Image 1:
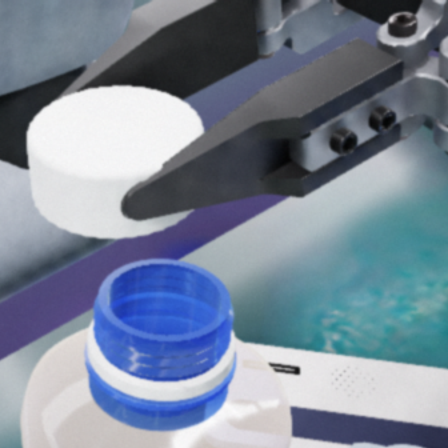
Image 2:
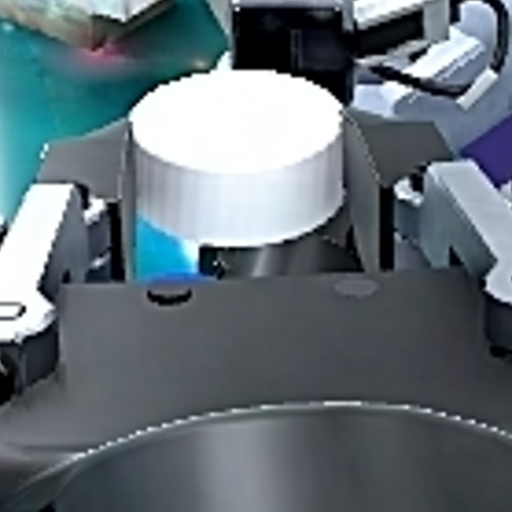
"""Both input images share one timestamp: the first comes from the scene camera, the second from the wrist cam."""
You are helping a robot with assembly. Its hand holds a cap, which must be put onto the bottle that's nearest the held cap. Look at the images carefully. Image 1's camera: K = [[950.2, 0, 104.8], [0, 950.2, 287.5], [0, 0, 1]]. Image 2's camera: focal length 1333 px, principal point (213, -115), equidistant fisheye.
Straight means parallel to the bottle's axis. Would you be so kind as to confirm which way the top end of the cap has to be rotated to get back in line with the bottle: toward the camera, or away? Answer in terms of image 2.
Toward

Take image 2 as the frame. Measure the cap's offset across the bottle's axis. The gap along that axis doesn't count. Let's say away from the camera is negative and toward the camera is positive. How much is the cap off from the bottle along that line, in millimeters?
-6 mm

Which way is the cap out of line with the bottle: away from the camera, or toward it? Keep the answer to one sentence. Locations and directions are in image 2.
It is out of line away from the camera.

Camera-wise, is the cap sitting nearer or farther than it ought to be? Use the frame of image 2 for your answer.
farther

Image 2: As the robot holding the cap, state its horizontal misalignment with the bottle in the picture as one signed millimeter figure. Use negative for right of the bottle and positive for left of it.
-12 mm

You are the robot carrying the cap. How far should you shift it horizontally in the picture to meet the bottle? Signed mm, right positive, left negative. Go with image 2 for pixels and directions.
-12 mm
